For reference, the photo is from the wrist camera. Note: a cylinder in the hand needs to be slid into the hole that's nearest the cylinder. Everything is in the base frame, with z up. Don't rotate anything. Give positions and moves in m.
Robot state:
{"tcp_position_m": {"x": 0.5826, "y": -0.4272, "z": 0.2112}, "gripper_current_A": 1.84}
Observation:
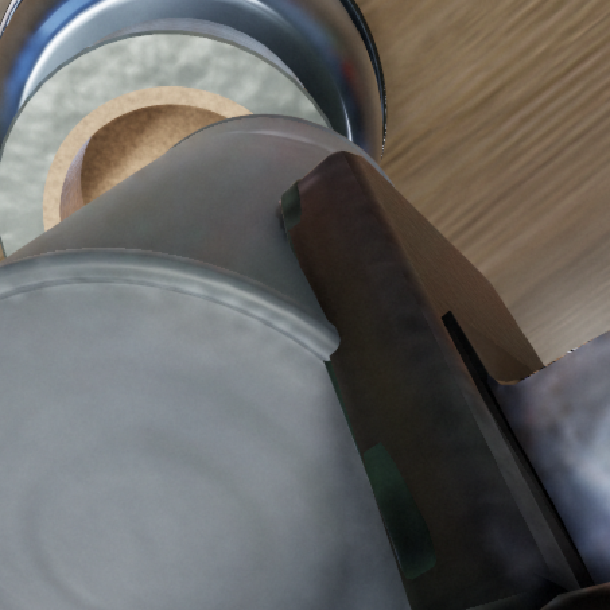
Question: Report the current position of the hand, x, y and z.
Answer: {"x": 0.5826, "y": -0.4272, "z": 0.2112}
